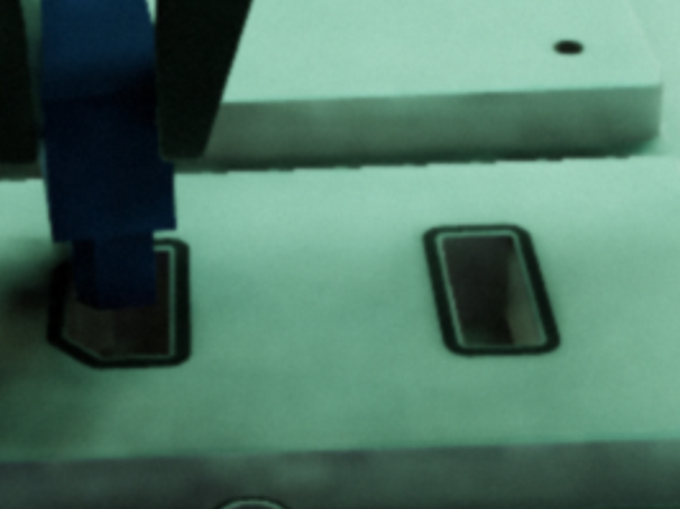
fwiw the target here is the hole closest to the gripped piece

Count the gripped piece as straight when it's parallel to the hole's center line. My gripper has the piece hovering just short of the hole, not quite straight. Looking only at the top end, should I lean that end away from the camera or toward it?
Away from the camera.
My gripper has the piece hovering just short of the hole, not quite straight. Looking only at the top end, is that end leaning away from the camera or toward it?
Toward the camera.
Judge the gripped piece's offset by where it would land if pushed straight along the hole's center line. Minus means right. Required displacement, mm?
-0.8 mm
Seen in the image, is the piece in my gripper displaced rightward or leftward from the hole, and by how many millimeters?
Leftward, 0.8 mm
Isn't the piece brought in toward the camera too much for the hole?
No
